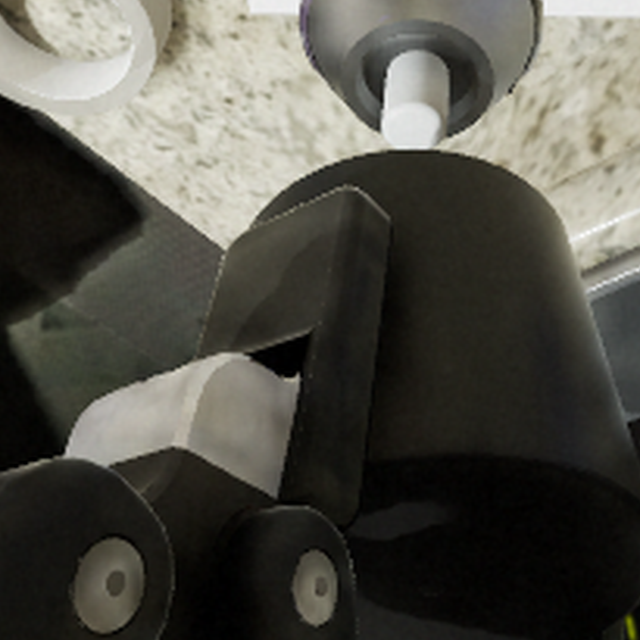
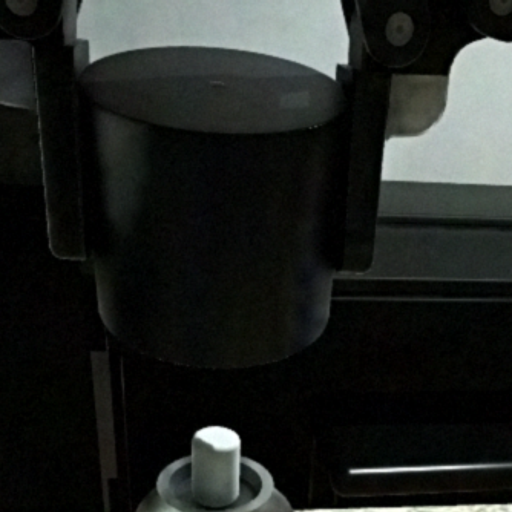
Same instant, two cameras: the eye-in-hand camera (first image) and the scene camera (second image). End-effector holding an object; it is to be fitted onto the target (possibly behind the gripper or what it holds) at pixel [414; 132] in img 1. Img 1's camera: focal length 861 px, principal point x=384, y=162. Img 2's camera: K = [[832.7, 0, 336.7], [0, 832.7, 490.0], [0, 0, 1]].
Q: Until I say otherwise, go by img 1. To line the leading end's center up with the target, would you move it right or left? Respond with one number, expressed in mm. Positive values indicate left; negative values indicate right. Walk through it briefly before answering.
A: Leading end at x=403, y=280, target at x=414, y=132
Gap along the axis ≈ 34.5 mm
Pushed straight on, it lands at x=412, y=133
Its miss has a component of 1.6 px left
Scale that way ≈ 5.49 px/mm
Offset = 1.6 / 5.49 = 0.3 mm
So: -0.3
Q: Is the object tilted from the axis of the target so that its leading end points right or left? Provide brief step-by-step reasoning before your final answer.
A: Leading end at x=403, y=280
30 mm back along its center line: x=420, y=454
If it were straight, that would be at x=392, y=464
The difference has a component of 26.5 px right
At about 7.9 px/mm, that's 26.5 / 7.9 = 3.4 mm
Its tail end leans asin(3.4 / 30) = 7° that way, so its leading end points left
So: Left
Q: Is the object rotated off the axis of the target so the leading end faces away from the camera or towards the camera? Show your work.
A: If it were straight, the object would be seen about 51° from end-on
It's seen about 46° from end-on
Its tail end leans 51 - 46 = 5° towards the camera, so its leading end points away from the camera
So: Away
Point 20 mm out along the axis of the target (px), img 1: x=409, y=211
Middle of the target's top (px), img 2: x=215, y=436
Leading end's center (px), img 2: x=215, y=304
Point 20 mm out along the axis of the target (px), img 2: x=216, y=363
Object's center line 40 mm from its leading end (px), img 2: x=215, y=122
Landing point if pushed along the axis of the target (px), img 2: x=215, y=435
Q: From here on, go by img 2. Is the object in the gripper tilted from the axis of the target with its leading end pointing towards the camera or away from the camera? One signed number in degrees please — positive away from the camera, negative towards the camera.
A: 8
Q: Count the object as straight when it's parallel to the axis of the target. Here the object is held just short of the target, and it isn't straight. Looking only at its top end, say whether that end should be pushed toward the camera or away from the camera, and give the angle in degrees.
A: Away from the camera, 8°
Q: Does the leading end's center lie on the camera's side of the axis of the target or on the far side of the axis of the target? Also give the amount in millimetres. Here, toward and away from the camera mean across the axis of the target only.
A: Far side, 0.4 mm
